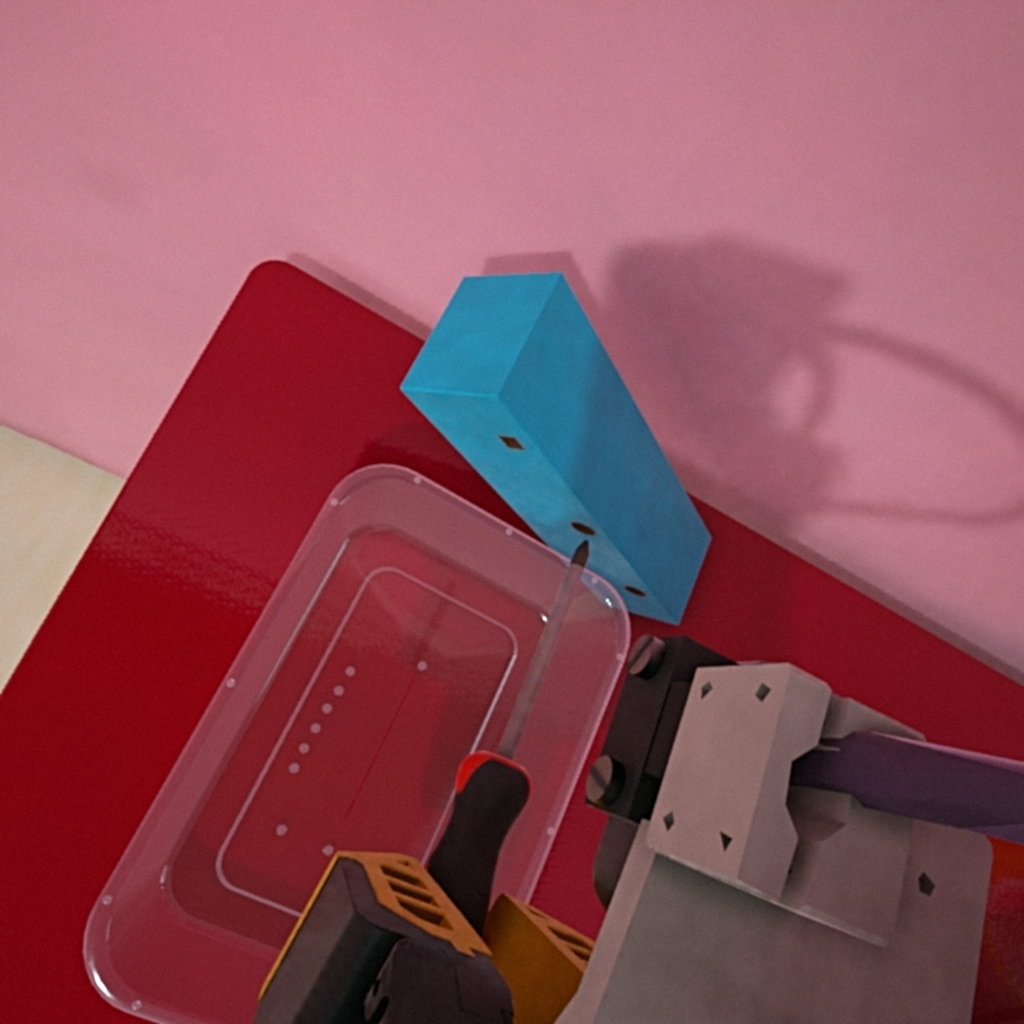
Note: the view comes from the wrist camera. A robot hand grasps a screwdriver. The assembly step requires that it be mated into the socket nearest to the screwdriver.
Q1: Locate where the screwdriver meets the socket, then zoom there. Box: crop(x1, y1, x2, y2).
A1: crop(550, 500, 670, 620)
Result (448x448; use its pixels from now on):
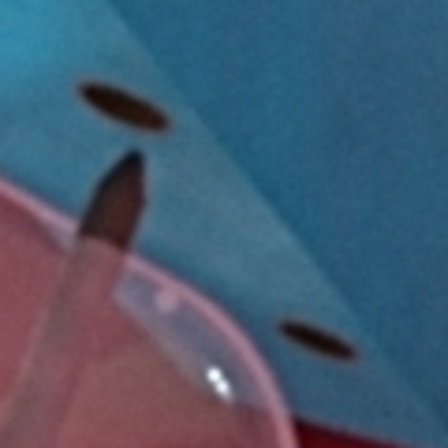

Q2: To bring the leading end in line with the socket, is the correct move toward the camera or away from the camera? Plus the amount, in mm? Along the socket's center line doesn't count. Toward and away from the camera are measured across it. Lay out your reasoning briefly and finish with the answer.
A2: Leading end at (137,151), socket at (123,107)
Gap along the axis ≈ 5.8 mm
Pushed straight in, it lands at (163,91)
Its miss has a component of 31.3 px toward the camera
Scale that way ≈ 3.93 px/mm
Offset = 31.3 / 3.93 = 8.0 mm
=> 8.0 mm away
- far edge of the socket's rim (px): (117,120)
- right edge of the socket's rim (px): (164,125)
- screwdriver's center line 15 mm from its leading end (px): (74,314)
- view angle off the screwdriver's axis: 68 degrees
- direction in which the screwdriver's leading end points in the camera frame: [0.37, -0.85, 0.37]
